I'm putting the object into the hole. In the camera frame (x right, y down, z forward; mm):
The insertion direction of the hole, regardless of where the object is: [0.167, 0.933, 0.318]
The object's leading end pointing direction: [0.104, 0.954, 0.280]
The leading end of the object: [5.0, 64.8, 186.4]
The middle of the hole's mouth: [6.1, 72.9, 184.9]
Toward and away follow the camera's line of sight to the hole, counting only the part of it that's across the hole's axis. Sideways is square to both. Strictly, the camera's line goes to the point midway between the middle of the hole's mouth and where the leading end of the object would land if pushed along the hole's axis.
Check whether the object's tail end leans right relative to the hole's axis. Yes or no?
yes

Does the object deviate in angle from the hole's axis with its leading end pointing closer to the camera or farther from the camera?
closer

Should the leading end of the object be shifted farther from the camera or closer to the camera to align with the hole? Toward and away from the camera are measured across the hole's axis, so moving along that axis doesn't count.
closer
